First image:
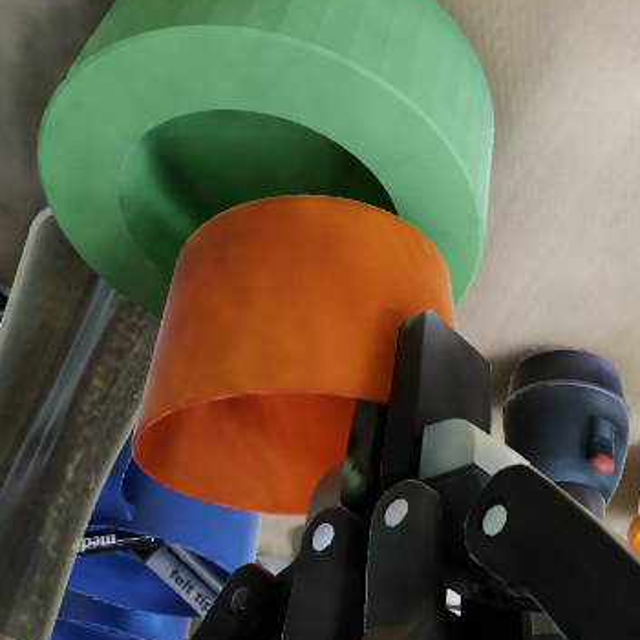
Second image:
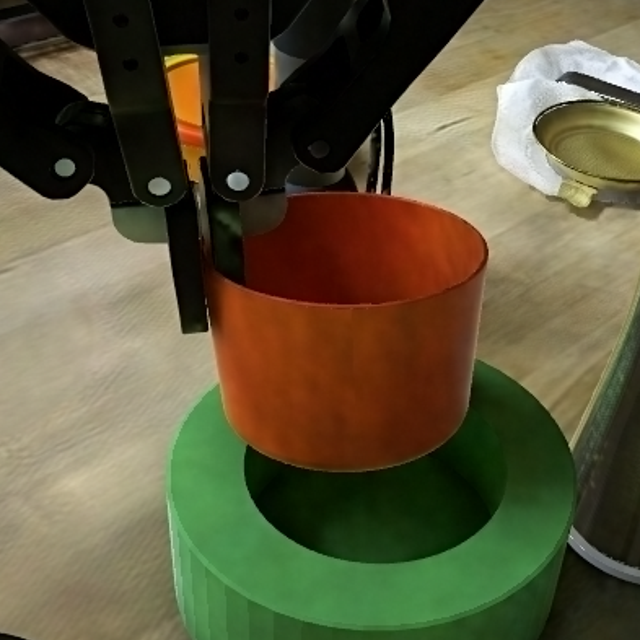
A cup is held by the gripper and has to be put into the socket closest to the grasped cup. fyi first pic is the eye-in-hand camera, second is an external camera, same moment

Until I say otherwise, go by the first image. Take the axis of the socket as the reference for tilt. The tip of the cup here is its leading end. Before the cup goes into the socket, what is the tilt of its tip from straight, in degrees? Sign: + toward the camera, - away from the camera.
+6°

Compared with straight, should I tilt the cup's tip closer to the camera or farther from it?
Farther from the camera.

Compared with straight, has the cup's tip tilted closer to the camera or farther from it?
Closer to the camera.

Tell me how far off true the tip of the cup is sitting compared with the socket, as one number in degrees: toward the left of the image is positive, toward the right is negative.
10°

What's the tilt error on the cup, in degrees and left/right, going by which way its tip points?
10° left

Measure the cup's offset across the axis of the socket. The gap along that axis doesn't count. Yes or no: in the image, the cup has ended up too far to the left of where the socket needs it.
No

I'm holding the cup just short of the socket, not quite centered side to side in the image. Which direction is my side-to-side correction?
Leftward.

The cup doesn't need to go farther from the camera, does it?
No, it doesn't.
